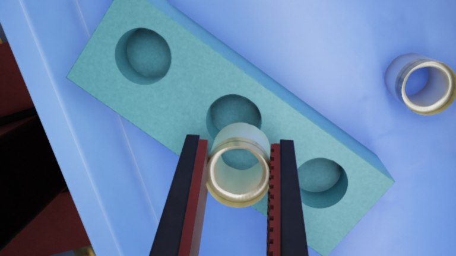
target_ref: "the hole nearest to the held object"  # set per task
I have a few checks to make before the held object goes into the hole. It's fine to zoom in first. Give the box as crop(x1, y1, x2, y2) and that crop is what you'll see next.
crop(140, 70, 300, 230)
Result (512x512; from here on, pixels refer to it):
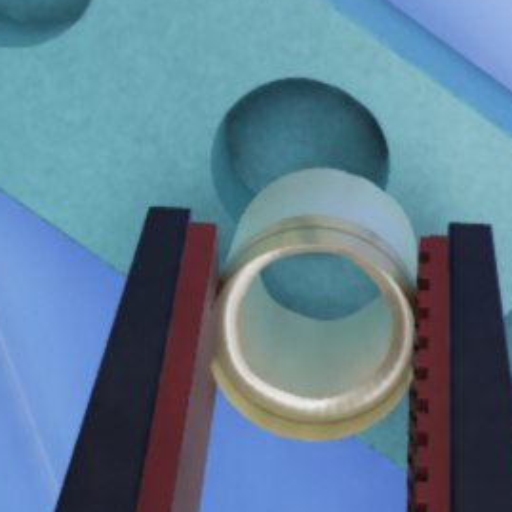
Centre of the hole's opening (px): (299, 165)
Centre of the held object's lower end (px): (324, 254)
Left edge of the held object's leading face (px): (235, 236)
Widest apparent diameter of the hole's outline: 180 px
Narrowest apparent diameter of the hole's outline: 170 px
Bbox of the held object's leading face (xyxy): [233, 167, 416, 339]
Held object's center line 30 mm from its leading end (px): (312, 344)
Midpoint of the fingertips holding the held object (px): (315, 308)
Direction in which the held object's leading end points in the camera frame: [0.07, -0.28, 0.96]
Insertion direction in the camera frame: [0.08, -0.27, 0.96]
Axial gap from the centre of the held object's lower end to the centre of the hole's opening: 11 mm
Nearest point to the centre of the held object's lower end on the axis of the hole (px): (293, 188)
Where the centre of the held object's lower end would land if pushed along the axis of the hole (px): (328, 228)
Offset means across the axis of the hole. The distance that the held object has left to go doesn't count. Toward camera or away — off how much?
8 mm away from the camera.
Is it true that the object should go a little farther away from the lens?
No
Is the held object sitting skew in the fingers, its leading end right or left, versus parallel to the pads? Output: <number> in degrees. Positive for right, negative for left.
0
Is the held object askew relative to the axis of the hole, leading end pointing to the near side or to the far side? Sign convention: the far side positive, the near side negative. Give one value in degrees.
-1
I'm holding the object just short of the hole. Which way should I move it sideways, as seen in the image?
Left.
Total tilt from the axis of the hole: 1°
